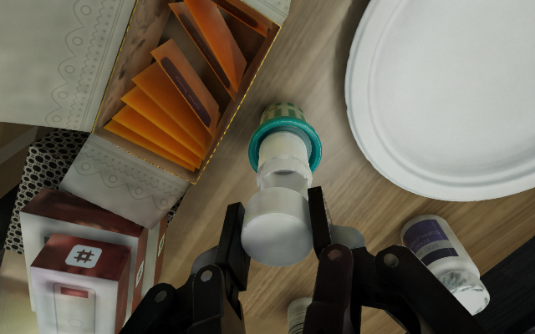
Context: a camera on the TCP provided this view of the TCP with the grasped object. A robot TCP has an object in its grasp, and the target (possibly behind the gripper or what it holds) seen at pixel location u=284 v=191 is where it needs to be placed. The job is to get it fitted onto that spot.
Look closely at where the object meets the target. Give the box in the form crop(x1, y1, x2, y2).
crop(190, 120, 350, 280)
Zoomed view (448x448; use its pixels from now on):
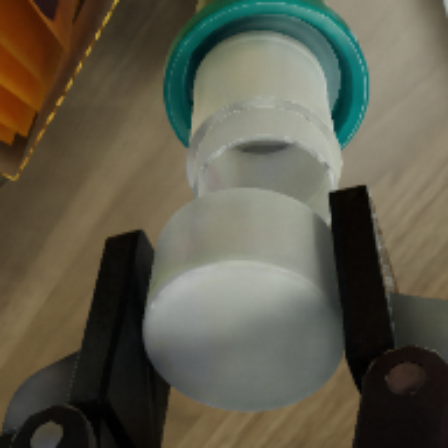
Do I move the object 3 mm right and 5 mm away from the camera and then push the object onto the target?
No. Tilt the object's rear end 2.5° right, pivoting on its leading end. Then make that move, and push it straight on.
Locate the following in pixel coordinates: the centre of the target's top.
(265, 198)
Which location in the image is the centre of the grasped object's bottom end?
(247, 263)
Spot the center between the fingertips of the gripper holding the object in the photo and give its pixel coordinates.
(250, 246)
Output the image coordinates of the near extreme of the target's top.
(264, 134)
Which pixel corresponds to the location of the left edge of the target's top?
(191, 200)
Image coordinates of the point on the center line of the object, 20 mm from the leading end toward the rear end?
(242, 346)
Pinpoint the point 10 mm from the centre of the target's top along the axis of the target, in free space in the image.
(266, 228)
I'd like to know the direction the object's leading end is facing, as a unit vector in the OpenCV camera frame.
[0.07, -0.53, 0.85]
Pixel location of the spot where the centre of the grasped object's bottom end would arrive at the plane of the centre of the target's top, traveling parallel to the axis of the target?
(247, 177)
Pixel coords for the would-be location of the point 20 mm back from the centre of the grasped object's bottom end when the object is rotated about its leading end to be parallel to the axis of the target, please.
(248, 343)
